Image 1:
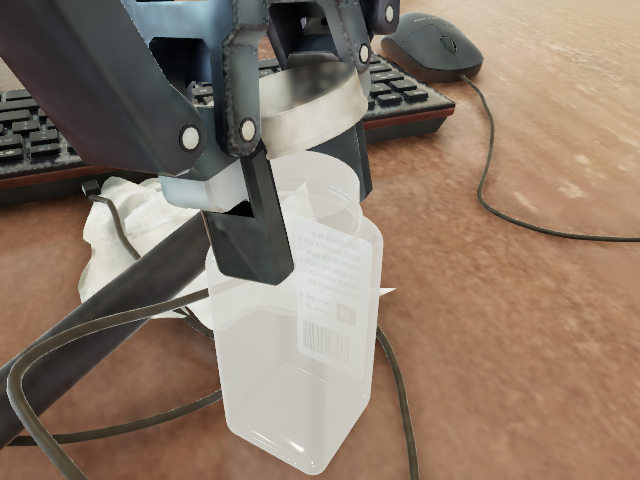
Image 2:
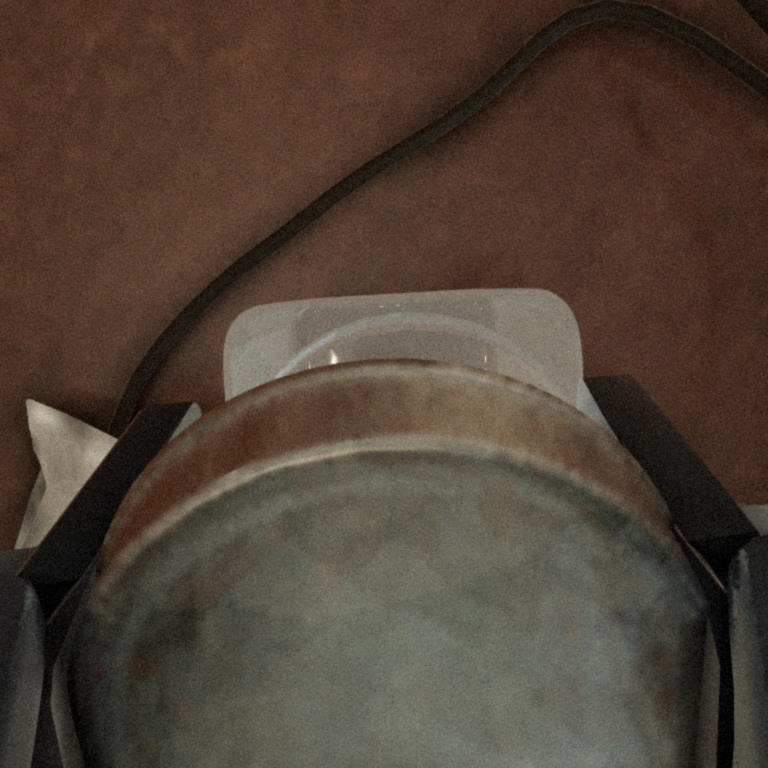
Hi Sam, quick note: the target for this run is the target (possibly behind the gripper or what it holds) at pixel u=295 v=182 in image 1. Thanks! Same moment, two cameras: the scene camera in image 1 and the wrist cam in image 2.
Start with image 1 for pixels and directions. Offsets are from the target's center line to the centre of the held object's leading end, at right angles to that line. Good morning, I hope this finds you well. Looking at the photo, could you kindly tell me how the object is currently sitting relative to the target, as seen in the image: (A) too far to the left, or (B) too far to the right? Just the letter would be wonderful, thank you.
A
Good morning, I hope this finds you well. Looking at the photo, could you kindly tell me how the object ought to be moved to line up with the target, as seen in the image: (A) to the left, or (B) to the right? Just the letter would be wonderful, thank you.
B
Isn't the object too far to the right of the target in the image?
No
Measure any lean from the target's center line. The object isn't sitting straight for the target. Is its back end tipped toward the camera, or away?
Away
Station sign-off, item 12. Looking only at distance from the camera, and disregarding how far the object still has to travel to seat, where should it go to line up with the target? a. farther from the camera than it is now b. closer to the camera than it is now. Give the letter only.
b
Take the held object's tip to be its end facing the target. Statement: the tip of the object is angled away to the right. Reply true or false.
true
